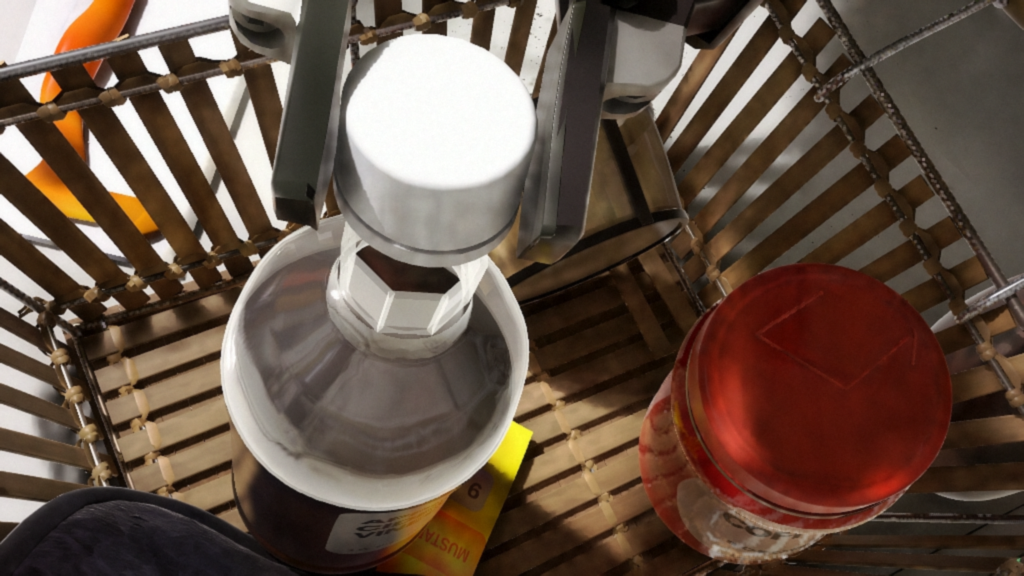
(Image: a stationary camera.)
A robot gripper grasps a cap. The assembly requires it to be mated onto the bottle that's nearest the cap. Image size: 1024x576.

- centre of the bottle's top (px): (419, 235)
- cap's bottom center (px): (426, 187)
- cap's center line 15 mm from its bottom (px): (441, 128)
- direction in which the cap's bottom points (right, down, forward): [-0.22, 0.52, 0.82]
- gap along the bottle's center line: 13.1 mm
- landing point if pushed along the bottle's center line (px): (414, 222)
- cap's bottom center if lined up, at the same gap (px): (431, 200)
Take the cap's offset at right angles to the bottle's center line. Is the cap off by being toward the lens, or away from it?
Away from the lens, 2.2 mm.
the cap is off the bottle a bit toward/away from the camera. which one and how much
away, 2.2 mm
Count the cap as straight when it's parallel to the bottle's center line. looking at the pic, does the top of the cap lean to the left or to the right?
left
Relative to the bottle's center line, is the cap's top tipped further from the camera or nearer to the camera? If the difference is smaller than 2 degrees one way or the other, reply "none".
further
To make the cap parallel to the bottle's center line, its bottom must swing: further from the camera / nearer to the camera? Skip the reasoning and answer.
further
